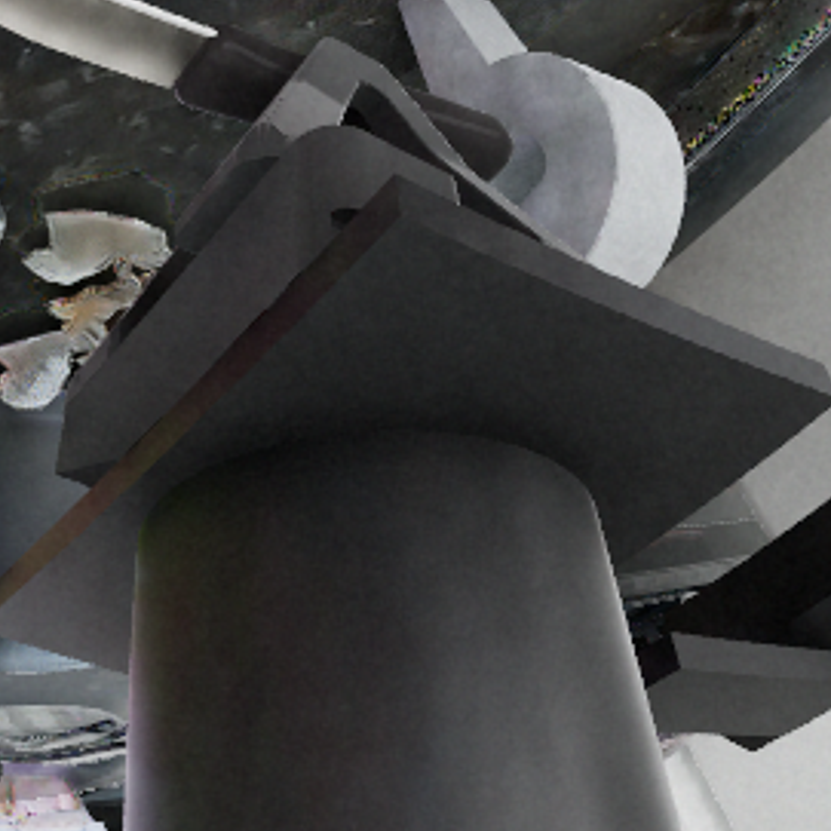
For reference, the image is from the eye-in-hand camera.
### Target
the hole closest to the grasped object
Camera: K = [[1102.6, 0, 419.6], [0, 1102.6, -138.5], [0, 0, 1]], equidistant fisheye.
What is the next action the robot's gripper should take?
Tilt the grasped object's back end 3.8° toward the viewer, pivoting on its leading end. Shift the grasped object 3 mm toward the bottom of the picture. Then guide it straight in.
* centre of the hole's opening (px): (508, 179)
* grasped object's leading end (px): (497, 162)
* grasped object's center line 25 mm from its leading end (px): (410, 134)
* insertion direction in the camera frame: [0.70, 0.38, 0.60]
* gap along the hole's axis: 5 mm
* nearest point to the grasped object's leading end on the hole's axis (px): (492, 174)
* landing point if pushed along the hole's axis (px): (514, 167)
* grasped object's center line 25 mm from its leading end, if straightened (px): (415, 137)
